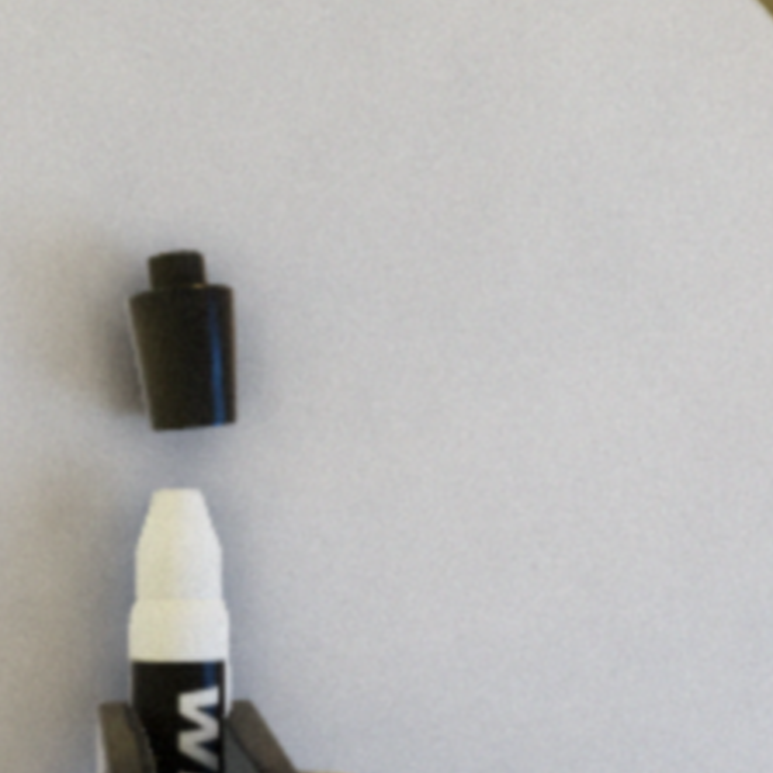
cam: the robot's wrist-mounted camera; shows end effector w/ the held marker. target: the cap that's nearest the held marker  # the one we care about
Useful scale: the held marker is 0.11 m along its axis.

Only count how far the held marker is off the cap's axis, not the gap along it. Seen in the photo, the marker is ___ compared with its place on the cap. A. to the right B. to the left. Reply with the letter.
B
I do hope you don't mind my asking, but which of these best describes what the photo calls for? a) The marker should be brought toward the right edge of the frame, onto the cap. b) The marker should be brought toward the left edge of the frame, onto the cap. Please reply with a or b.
a
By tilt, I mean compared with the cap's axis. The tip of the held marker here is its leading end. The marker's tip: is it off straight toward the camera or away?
Away, by 10°.
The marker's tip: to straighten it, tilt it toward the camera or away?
Toward, by 10°.
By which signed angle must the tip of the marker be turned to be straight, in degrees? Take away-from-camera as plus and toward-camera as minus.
-10°
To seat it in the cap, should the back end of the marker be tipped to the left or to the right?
right
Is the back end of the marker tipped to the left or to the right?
left
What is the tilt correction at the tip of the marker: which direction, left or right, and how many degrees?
Left, 4°
